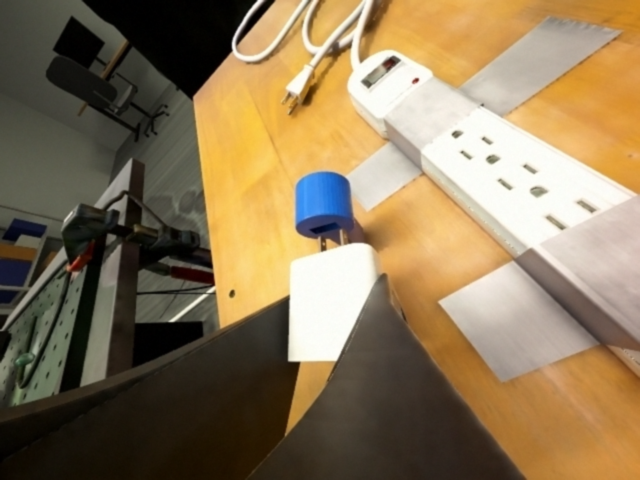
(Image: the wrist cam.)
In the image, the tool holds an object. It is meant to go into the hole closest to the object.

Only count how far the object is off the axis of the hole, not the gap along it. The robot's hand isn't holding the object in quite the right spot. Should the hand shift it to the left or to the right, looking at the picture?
It should shift it to the left.

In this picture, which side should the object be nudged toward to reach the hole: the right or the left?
It should be nudged toward the left.

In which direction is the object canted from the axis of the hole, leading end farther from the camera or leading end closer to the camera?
Farther

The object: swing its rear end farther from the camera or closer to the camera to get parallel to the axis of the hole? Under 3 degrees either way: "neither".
Farther

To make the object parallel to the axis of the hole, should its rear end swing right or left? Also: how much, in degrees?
0 degrees

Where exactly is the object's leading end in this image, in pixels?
(332, 233)

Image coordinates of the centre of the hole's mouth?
(325, 228)

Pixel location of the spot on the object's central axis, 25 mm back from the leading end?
(336, 279)

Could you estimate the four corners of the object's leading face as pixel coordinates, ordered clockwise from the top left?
(318, 235), (341, 227), (346, 232), (323, 239)

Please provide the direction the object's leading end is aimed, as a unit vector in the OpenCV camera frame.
[-0.04, -0.88, 0.48]

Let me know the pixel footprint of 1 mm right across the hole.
1.8

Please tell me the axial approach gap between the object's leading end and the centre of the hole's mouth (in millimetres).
3.3

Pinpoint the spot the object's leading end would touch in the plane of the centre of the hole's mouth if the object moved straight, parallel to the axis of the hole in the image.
(331, 227)
